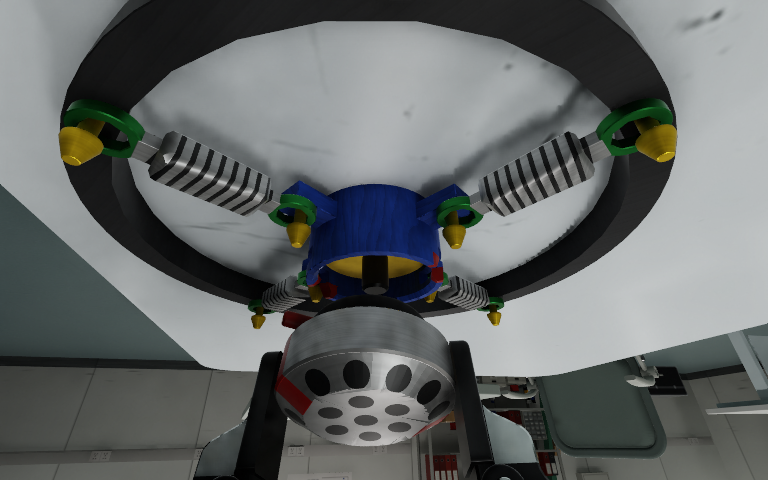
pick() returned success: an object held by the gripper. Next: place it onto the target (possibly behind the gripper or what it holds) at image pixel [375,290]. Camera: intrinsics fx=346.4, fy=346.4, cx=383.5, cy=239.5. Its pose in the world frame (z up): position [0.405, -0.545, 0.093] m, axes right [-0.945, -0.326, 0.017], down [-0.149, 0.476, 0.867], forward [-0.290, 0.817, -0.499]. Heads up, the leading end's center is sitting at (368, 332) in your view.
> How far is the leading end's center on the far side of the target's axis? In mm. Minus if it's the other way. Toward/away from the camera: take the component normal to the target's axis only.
-0.2

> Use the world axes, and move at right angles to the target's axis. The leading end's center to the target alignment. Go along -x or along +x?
-x

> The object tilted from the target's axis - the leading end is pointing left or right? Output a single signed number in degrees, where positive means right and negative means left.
1

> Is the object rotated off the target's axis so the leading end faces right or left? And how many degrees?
right, 1°

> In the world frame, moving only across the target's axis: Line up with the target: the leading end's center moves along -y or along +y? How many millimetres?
-y, 0.6 mm

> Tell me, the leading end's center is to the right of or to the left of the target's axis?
left

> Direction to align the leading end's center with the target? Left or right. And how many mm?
right, 2.7 mm

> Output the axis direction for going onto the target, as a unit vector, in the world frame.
[0.00, 0.00, -1.00]

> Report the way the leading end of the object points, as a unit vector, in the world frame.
[-0.13, 0.34, -0.93]

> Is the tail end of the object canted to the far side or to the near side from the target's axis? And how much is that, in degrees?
near side, 21°

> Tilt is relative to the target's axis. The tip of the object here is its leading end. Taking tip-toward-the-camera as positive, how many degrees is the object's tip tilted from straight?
-21 degrees

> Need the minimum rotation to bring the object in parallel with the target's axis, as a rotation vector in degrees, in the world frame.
[-20, -8, 0]

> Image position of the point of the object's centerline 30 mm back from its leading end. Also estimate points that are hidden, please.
(366, 405)

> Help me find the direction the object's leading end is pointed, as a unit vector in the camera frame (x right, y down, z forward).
[-0.01, -0.62, 0.78]

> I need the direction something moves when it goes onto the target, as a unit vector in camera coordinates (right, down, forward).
[-0.02, -0.87, 0.50]

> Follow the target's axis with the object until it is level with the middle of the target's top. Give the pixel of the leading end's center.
(369, 290)

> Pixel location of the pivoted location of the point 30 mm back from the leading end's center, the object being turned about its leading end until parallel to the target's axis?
(368, 413)
